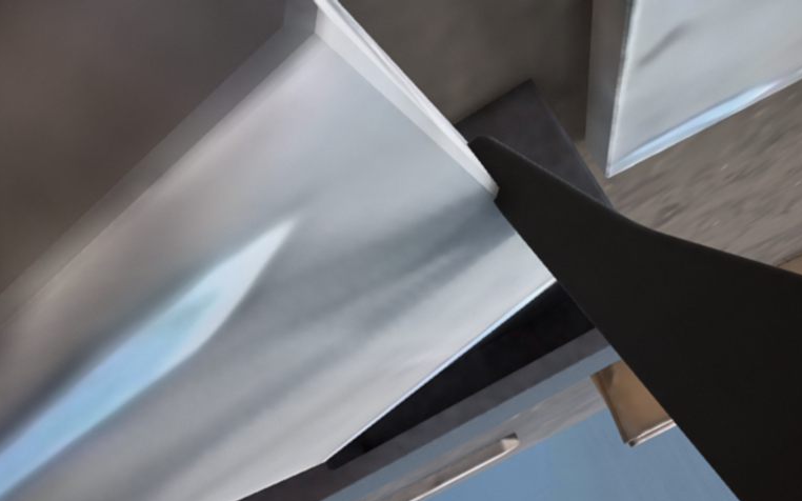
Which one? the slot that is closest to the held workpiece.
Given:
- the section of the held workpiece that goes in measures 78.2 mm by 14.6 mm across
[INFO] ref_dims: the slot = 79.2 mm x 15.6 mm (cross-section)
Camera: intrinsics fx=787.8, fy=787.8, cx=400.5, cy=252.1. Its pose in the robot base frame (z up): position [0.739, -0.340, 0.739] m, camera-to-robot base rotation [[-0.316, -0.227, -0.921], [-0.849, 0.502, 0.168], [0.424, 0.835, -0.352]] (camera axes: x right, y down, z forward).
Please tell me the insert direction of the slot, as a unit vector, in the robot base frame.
[-1.00, 0.00, 0.00]

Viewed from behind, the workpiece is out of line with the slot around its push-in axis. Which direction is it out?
Counterclockwise

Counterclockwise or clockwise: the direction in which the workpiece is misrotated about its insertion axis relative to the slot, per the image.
counterclockwise

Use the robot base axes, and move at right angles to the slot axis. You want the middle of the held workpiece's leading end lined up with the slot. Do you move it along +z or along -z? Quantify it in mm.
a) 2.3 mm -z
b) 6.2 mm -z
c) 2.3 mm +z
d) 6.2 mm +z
d

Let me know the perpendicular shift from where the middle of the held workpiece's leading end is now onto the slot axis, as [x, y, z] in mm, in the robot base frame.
[0.0, 0.2, 6.2]

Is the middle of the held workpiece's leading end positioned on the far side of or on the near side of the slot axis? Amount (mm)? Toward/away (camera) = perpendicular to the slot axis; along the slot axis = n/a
Far side, 4.5 mm

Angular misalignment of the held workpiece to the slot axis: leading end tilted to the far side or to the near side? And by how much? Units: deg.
Far side, 4.7°

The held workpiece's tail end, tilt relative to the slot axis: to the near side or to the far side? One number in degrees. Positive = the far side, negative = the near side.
-4.7

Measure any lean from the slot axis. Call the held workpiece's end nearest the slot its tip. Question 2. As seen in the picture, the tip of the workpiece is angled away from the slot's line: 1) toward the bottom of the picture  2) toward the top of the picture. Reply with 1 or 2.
2

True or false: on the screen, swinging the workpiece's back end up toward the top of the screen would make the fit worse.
False
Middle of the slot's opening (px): (449, 371)
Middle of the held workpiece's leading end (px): (426, 344)
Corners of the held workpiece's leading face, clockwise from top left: (291, 414), (535, 218), (574, 267), (323, 463)
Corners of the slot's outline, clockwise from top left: (306, 417), (574, 266), (606, 321), (329, 472)
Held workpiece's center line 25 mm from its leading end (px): (396, 347)
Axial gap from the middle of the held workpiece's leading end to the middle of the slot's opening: 11.2 mm
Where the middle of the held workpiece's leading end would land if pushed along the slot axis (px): (439, 349)
